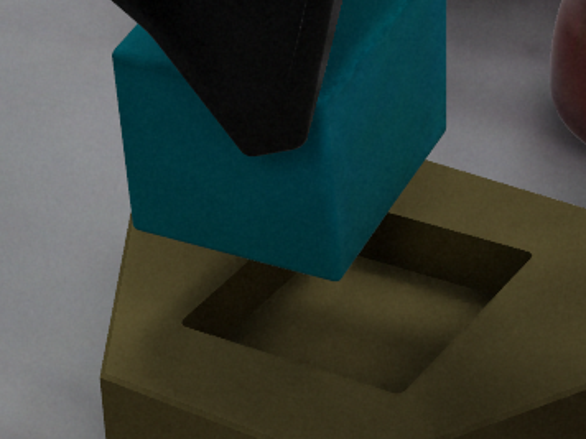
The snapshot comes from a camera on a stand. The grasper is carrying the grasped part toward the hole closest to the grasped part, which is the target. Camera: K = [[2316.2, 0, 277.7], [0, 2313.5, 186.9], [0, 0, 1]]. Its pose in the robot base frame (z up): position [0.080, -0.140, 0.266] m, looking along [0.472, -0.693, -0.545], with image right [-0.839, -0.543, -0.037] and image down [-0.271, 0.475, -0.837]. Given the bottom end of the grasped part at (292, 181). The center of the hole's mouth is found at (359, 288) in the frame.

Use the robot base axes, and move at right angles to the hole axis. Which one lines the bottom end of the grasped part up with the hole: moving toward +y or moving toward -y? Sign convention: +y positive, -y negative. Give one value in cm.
-0.2
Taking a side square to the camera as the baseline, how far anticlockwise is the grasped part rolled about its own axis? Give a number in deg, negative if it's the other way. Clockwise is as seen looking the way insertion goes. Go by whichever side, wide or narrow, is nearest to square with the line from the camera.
-32
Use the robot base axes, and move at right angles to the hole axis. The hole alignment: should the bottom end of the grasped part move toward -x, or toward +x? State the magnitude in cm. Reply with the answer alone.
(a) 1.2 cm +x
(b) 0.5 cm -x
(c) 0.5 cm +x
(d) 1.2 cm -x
d
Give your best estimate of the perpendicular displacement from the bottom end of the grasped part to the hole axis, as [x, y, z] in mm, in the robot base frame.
[-12.2, -1.9, 0.0]
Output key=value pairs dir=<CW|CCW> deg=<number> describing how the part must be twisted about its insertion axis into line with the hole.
dir=CW deg=4
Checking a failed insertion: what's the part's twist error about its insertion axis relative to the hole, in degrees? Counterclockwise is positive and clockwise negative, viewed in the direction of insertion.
4°
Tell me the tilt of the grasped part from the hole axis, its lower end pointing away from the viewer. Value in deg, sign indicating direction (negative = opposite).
+8
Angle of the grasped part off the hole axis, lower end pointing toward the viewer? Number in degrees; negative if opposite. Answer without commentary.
-8
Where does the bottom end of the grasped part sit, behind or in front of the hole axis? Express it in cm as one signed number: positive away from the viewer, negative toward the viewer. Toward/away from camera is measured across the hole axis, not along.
+0.5
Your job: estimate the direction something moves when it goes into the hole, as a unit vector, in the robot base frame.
[0.00, 0.00, -1.00]
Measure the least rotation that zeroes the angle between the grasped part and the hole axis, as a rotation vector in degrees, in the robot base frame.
[8, 2, 0]
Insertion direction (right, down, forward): [0.04, 0.84, 0.55]
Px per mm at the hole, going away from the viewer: 3.3
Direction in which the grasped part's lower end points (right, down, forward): [0.08, 0.75, 0.66]
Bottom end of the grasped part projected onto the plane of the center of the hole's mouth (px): (296, 274)
